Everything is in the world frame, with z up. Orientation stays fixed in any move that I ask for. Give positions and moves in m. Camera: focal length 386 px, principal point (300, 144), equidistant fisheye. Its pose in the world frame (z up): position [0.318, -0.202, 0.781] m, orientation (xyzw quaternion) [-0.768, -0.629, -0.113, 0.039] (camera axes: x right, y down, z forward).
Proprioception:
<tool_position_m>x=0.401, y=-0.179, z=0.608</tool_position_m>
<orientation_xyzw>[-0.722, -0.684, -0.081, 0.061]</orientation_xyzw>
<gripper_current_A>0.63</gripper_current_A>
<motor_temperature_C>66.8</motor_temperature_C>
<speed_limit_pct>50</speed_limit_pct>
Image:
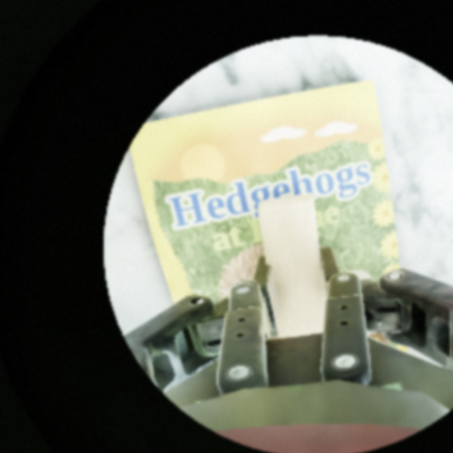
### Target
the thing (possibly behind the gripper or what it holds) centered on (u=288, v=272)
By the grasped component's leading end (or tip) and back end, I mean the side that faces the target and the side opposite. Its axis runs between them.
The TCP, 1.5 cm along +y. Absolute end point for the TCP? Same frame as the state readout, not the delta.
x=0.401, y=-0.164, z=0.608
